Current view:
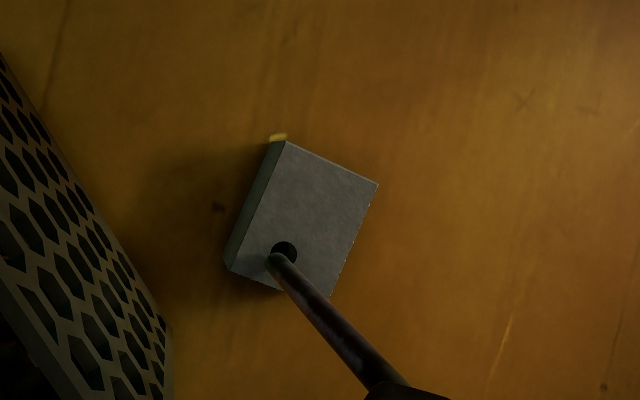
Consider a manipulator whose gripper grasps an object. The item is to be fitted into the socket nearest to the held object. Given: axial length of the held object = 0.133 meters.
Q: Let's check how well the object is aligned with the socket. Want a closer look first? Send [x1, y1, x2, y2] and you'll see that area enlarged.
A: [240, 210, 340, 310]
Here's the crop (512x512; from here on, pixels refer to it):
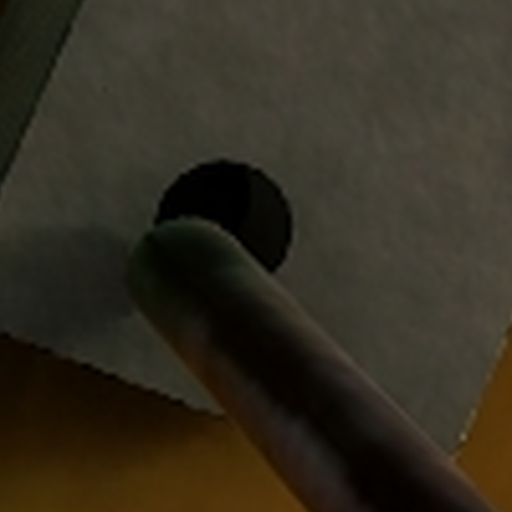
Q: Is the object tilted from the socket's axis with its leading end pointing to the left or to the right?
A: Left
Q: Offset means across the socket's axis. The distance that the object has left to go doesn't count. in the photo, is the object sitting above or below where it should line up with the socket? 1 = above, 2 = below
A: 2
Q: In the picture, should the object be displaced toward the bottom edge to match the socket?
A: No
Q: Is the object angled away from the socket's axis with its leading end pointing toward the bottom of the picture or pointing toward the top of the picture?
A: Up
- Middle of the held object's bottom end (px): (174, 262)
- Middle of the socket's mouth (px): (224, 227)
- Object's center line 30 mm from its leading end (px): (317, 422)
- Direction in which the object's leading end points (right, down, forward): [-0.39, -0.26, 0.88]
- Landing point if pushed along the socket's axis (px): (165, 253)
